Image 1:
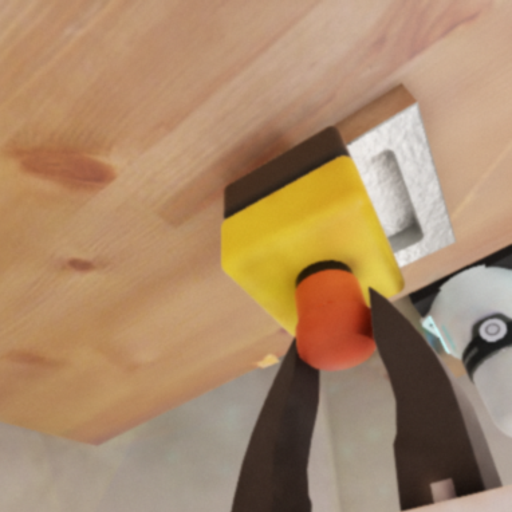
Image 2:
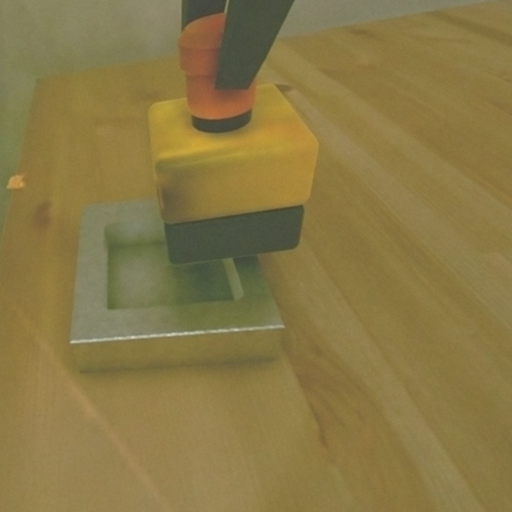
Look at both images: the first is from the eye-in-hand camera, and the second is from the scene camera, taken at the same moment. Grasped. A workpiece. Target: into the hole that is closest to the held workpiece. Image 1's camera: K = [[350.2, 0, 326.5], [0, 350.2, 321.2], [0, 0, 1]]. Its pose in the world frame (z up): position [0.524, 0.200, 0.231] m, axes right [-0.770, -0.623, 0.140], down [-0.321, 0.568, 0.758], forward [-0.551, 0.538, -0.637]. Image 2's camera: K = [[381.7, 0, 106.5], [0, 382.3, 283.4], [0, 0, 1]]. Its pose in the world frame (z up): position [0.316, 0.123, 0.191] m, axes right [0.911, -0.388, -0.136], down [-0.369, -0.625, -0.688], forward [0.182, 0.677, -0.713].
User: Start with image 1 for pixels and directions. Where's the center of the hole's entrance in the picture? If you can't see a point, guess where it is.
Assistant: (356, 225)

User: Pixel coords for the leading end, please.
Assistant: (305, 203)

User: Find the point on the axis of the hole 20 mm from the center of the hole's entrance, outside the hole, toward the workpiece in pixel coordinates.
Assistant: (362, 243)

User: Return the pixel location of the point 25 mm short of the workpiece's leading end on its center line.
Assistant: (311, 230)

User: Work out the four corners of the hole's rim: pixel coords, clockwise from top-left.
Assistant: (277, 210), (391, 145), (425, 238), (331, 283)

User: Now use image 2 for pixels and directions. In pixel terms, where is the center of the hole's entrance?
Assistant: (165, 256)

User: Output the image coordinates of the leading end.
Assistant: (222, 222)

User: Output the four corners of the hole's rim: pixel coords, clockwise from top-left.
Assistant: (104, 224), (217, 212), (245, 299), (102, 310)

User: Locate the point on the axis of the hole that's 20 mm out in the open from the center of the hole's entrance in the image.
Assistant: (164, 230)

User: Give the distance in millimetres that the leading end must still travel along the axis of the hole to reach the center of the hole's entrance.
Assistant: 6.4 mm

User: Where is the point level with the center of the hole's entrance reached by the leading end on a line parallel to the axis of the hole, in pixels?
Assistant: (221, 230)

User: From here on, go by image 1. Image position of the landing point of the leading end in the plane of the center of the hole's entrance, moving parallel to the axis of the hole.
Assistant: (304, 197)

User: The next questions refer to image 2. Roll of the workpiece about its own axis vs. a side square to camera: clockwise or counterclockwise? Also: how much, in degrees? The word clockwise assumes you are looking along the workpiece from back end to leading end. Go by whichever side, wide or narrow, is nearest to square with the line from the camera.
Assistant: 9.4° counterclockwise

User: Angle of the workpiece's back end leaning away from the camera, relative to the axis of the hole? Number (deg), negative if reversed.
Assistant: +0.7

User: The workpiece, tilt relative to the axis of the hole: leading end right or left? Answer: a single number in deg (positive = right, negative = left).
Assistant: +5.0

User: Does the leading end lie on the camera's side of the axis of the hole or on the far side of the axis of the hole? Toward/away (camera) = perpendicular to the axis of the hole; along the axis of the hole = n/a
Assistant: far side

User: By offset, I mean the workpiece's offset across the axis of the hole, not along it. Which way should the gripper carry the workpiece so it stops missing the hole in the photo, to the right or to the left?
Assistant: It should carry it to the left.

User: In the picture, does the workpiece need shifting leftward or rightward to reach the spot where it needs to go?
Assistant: It needs shifting leftward.

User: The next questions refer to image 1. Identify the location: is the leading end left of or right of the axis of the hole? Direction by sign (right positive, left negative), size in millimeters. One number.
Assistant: -27.8

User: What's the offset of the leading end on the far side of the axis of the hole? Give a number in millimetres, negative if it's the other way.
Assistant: -31.5
